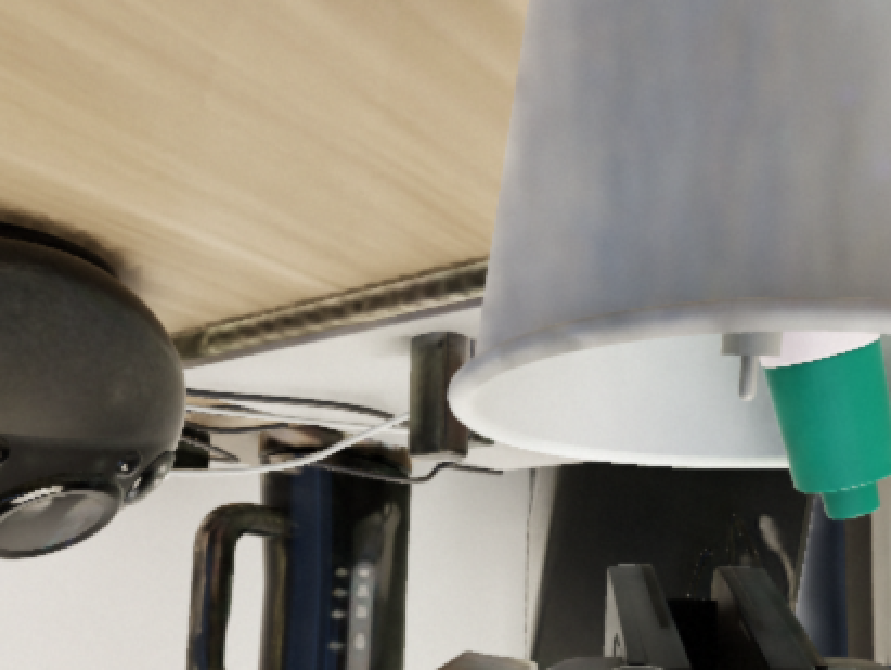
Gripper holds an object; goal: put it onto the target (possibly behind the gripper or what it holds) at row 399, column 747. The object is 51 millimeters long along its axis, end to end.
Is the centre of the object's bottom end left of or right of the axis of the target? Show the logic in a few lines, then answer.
Leading end at [680, 601], target at [747, 399]
Gap along the axis ≈ 30.8 mm
Pushed straight on, it lands at [681, 405]
Its miss has a component of 66.0 px left
Scale that way ≈ 6.64 px/mm
Offset = 66.0 / 6.64 = 9.9 mm
Answer: Left

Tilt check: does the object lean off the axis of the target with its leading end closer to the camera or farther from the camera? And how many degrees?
0°

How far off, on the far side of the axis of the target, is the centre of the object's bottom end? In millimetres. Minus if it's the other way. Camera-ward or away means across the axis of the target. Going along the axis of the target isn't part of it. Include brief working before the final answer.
Leading end at [680, 601], target at [747, 399]
Gap along the axis ≈ 30.8 mm
Pushed straight on, it lands at [681, 405]
Its miss has a component of 3.7 px farther from the camera
Scale that way ≈ 1.47 px/mm
Offset = 3.7 / 1.47 = 2.5 mm
Answer: 2.5
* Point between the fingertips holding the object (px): [680, 621]
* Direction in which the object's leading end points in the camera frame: [0.01, -1.00, 0.10]
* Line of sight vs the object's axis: 87°
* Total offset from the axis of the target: 10.3 mm
